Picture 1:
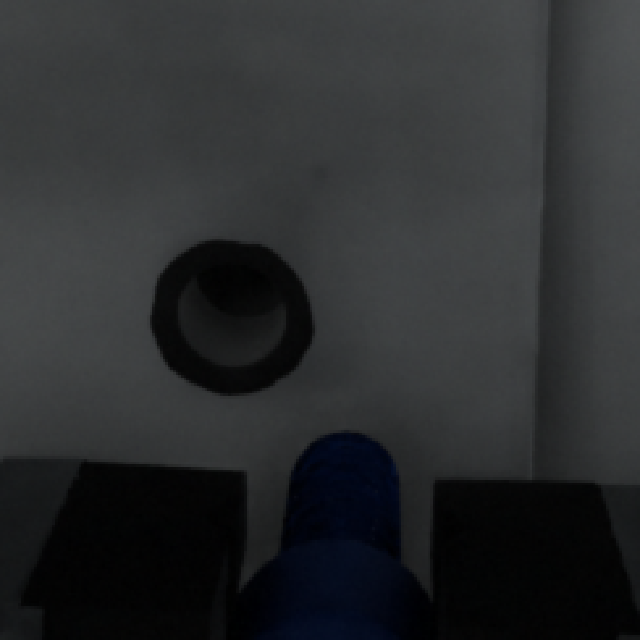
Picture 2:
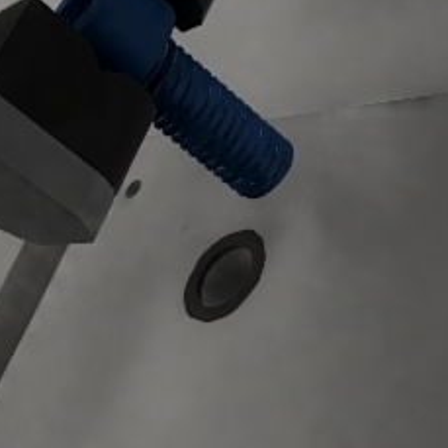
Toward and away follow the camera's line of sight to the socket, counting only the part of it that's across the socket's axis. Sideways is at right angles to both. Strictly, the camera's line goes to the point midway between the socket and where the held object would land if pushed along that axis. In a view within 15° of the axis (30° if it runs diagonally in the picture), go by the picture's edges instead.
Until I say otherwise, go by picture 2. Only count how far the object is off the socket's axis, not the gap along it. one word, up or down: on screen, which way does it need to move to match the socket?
down

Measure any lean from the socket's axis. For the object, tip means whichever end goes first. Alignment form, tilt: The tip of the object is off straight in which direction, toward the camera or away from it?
The tip is off straight by 5° toward the camera.

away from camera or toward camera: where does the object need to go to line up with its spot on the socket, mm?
away from camera, 3.6 mm

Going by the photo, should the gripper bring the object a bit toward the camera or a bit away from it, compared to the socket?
A bit away from the camera, 3.6 mm.

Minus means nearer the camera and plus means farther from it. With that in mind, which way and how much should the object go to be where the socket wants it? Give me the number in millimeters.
+3.6 mm
